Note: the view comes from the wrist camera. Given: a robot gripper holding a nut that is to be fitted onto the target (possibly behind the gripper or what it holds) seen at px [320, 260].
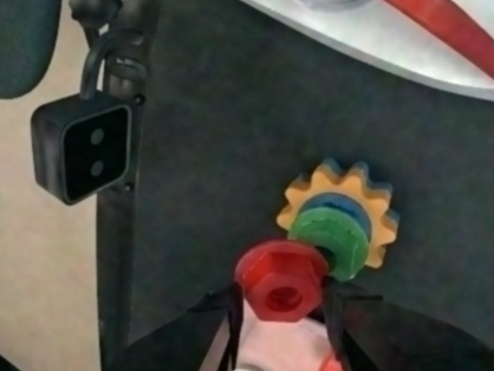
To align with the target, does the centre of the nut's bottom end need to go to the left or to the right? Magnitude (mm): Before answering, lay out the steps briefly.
Leading end at (281, 275), target at (320, 260)
Gap along the axis ≈ 14.7 mm
Pushed straight on, it lands at (293, 254)
Its miss has a component of 26.5 px to the left
Scale that way ≈ 2.55 px/mm
Offset = 26.5 / 2.55 = 10.4 mm
So: Right, 10.4 mm
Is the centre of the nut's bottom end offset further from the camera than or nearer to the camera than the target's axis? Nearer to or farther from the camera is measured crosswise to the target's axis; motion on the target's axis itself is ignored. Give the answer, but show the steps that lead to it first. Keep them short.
Leading end at (281, 275), target at (320, 260)
Gap along the axis ≈ 14.7 mm
Pushed straight on, it lands at (293, 254)
Its miss has a component of 6.8 px further from the camera
Scale that way ≈ 2.05 px/mm
Offset = 6.8 / 2.05 = 3.3 mm
So: Further
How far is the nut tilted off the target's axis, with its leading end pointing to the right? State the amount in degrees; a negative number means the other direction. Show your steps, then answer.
Leading end at (281, 275)
10 mm back along its center line: (283, 294)
If it were straight, that would be at (272, 291)
The difference has a component of 11.7 px to the right
At about 2.86 px/mm, that's 11.7 / 2.86 = 4.1 mm
Its back end leans asin(4.1 / 10) = 24° that way, so its leading end points to the left
So: -24
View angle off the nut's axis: 43°
